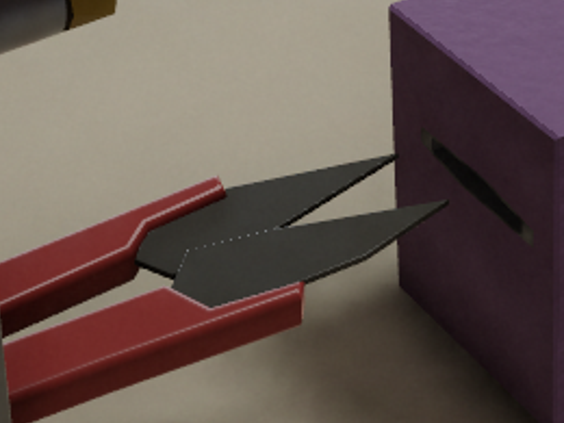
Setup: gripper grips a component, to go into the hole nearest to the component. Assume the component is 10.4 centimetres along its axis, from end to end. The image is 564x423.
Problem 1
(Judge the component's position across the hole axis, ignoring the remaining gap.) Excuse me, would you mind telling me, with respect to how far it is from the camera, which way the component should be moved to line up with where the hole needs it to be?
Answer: Farther from the camera
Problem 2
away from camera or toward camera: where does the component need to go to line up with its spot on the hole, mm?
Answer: away from camera, 3 mm
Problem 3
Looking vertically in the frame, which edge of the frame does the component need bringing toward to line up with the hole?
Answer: The bottom edge
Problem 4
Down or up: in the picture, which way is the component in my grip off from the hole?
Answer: up
